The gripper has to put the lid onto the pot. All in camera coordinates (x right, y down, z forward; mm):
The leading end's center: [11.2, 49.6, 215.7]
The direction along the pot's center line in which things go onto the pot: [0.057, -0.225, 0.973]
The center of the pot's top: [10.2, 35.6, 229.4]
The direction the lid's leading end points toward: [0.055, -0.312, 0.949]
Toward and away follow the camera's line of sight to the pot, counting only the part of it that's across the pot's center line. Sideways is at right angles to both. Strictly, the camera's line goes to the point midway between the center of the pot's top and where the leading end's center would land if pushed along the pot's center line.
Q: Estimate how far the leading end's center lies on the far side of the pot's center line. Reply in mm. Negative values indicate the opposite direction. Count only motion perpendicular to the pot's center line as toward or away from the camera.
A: 10

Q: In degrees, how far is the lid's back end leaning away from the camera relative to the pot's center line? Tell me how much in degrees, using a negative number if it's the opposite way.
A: 5.1

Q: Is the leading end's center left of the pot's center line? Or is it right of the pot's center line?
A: Right

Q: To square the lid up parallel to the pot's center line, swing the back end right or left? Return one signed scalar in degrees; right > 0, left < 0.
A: -0.2
